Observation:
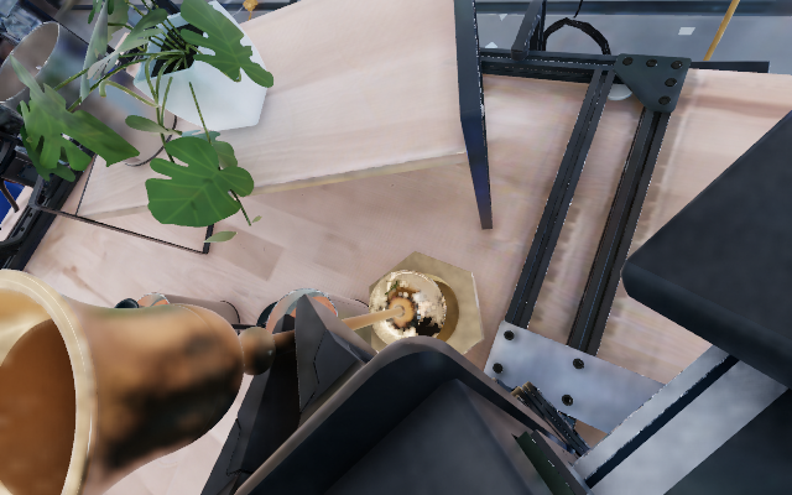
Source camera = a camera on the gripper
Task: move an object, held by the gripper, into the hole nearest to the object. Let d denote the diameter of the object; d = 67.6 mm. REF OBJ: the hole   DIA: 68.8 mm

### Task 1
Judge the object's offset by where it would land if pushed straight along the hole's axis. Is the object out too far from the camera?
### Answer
Yes

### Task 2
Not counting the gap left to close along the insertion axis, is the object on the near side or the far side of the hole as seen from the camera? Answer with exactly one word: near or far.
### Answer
far

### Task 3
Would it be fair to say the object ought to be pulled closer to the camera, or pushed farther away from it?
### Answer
pulled

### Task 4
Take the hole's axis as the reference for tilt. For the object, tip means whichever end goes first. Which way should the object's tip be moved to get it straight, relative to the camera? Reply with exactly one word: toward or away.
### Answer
toward

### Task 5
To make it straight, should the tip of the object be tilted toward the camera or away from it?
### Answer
The tip should be tilted 8° toward the camera.

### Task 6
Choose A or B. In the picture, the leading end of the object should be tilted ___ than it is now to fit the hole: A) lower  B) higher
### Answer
A

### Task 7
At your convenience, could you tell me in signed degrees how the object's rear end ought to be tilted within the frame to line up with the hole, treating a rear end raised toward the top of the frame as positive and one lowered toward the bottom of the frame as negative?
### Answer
+6°
